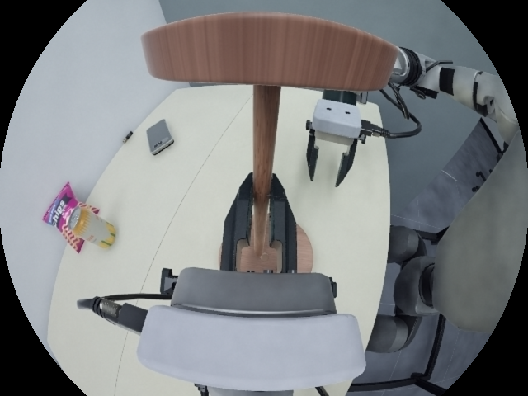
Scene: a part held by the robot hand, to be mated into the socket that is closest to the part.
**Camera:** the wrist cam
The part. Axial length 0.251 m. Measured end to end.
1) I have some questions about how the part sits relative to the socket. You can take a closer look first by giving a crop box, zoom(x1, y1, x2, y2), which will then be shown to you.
zoom(200, 200, 300, 300)
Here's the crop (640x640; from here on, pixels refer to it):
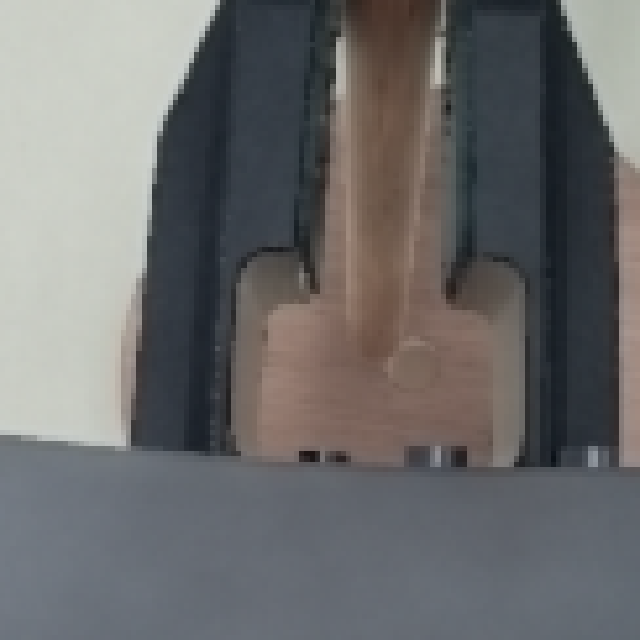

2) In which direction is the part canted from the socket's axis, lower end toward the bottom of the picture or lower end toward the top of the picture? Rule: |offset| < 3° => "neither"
Down

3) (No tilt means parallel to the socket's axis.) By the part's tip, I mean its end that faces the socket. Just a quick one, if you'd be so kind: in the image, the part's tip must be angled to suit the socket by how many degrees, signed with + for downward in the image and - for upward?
-4.7°

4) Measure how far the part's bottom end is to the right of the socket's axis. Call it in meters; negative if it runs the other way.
-0.0061

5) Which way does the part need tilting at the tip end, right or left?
Right

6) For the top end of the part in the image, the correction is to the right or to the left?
left

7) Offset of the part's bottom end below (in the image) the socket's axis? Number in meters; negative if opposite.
-0.0032

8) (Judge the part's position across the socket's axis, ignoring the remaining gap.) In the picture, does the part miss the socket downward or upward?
It misses upward in the picture.

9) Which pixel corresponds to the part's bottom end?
(376, 335)

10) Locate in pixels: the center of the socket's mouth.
(412, 363)

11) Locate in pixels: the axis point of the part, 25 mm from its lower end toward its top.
(378, 300)

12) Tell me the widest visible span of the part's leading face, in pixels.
54 px

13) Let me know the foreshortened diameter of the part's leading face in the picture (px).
51 px

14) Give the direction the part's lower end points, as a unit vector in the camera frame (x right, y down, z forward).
[-0.04, 0.56, 0.83]

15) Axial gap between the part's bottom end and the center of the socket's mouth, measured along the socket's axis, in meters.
Unclear when looking along the axis: probably 0.0050 to 0.0330 m. A look from the side would help.

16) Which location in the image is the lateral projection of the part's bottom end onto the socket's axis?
(403, 349)
